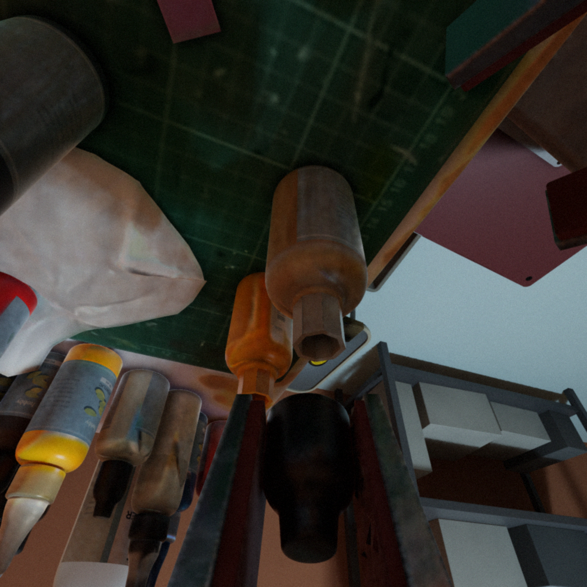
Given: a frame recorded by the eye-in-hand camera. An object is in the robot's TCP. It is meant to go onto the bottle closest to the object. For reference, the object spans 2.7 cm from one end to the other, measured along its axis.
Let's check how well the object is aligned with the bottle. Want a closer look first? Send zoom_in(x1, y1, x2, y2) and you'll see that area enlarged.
zoom_in(110, 267, 430, 587)
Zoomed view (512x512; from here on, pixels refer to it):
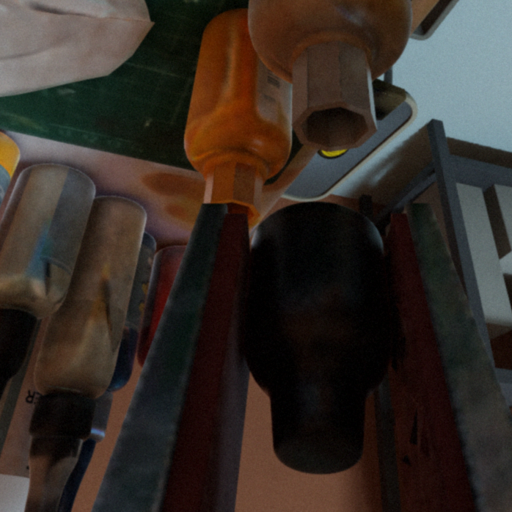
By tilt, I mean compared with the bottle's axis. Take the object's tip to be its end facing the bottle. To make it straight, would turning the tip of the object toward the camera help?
Yes
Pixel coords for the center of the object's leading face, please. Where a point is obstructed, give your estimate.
[316, 246]
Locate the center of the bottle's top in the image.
[334, 128]
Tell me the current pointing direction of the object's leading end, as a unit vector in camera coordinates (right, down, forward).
[0.03, -0.50, 0.86]
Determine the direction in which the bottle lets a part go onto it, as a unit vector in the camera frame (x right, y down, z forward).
[0.01, -0.72, 0.70]
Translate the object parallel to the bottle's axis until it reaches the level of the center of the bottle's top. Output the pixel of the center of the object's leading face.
[314, 129]
